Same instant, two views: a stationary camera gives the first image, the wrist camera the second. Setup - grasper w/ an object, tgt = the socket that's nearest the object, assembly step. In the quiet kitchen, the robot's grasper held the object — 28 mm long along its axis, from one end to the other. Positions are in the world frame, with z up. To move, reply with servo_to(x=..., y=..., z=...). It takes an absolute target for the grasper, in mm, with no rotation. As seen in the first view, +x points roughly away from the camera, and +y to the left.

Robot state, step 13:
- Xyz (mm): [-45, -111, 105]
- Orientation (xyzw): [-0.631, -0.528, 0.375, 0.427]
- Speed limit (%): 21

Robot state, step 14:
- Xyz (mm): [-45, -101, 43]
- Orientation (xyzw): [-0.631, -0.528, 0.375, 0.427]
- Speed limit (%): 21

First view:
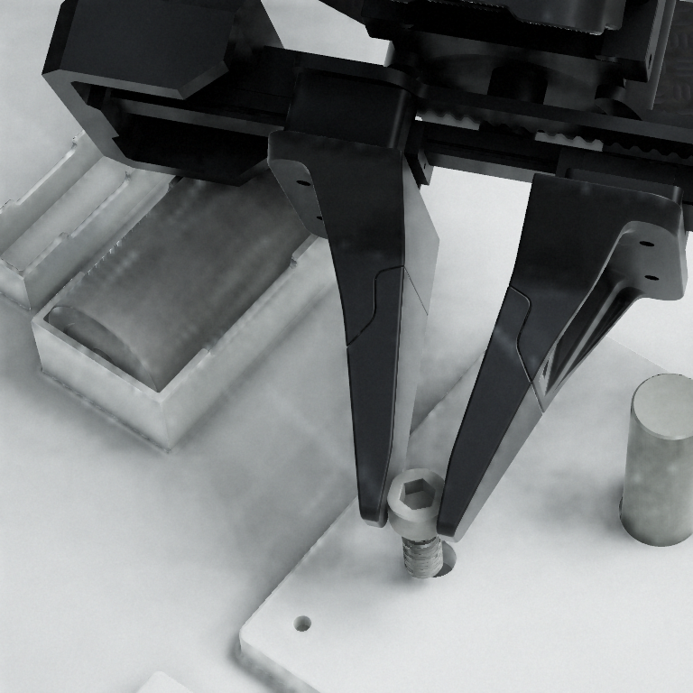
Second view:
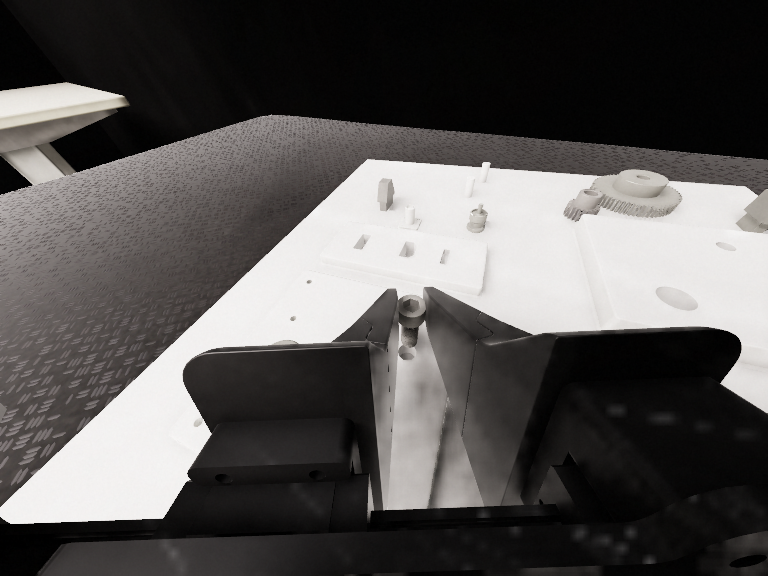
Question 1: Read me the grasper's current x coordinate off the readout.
-45
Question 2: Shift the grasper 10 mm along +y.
servo_to(x=-45, y=-91, z=43)
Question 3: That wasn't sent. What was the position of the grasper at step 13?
[-45, -111, 105]
